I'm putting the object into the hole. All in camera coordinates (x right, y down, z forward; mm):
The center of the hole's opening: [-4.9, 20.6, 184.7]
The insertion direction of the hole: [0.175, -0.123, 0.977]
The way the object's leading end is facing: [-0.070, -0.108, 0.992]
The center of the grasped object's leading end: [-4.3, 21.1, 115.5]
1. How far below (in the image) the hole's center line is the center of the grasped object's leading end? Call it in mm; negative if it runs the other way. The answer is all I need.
-8
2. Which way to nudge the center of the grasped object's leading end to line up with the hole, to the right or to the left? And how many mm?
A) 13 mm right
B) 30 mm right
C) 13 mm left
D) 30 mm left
C
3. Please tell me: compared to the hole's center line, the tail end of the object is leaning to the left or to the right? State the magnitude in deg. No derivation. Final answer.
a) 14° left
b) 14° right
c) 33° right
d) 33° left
b
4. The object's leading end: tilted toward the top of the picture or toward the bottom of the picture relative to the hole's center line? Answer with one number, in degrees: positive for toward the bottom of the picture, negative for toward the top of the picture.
1
